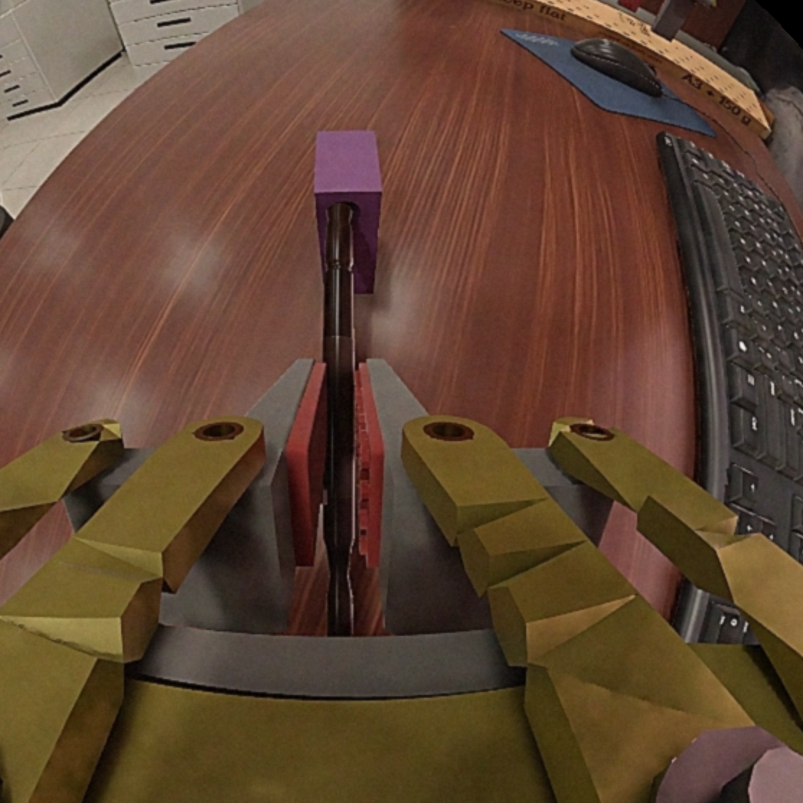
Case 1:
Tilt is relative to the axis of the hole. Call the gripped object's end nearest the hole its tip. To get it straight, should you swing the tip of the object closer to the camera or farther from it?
farther

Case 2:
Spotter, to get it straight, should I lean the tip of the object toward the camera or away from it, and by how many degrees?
Away from the camera, 13°

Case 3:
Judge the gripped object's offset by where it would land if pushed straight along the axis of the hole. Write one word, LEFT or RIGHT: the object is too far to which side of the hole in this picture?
LEFT

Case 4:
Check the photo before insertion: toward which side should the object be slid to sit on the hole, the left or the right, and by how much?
The right, 1.9 mm

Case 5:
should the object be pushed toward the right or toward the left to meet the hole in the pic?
toward the right

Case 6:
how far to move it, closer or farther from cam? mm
farther, 3.1 mm

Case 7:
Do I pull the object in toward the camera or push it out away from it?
Push it out away from the camera, 3.1 mm.
